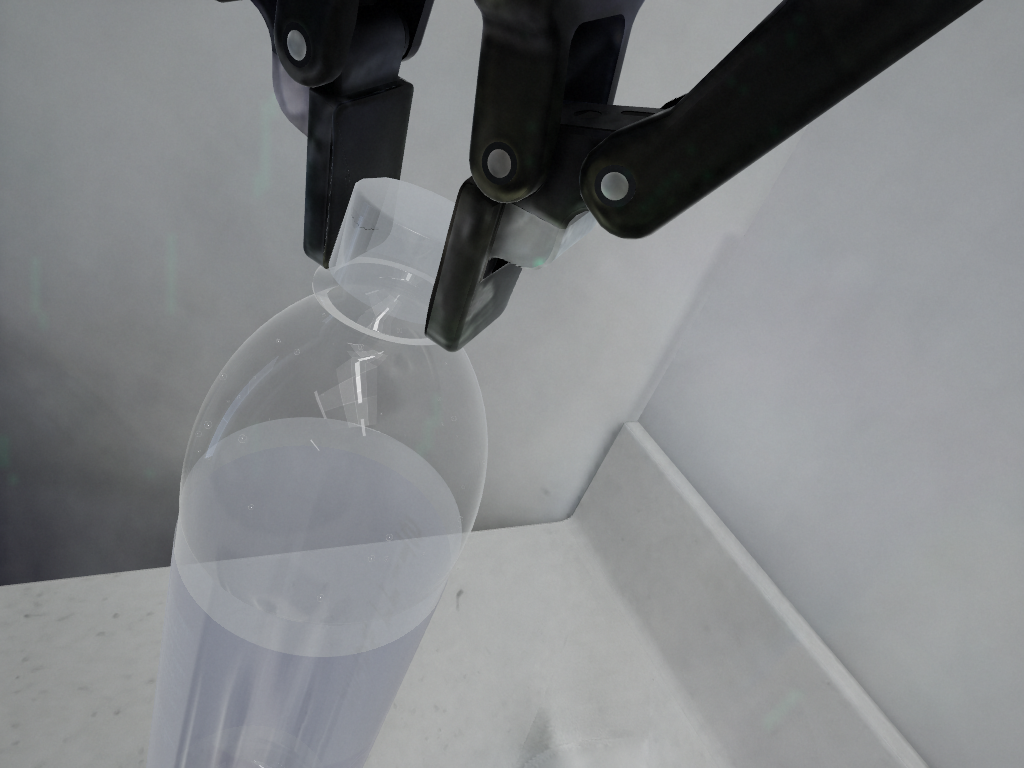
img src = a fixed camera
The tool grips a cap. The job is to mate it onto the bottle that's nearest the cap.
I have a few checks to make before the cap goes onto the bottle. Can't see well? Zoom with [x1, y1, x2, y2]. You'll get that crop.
[250, 160, 550, 460]
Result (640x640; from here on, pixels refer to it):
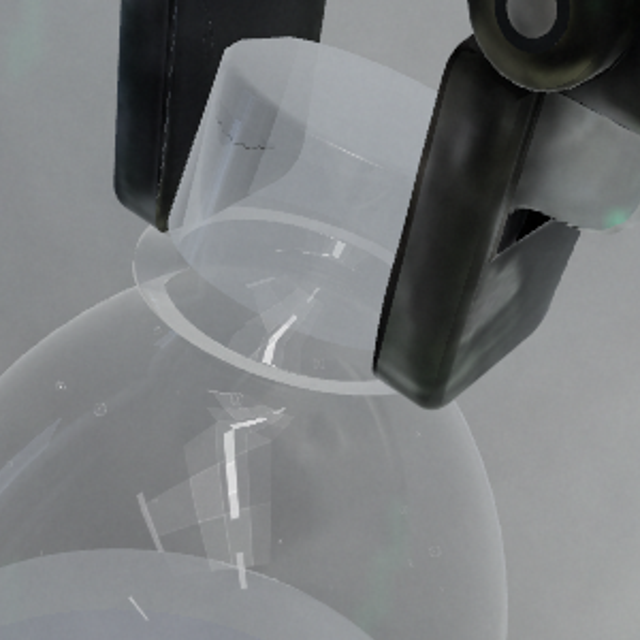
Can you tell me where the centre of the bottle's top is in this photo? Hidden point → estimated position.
(306, 284)
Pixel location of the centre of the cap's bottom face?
(315, 269)
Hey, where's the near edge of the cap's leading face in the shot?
(298, 331)
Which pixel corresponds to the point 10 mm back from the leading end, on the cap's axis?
(350, 180)
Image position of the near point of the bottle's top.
(282, 364)
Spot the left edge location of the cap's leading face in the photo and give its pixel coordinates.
(170, 211)
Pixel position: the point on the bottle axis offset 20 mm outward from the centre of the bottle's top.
(360, 98)
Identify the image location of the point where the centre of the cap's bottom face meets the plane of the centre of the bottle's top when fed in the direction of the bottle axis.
(311, 282)
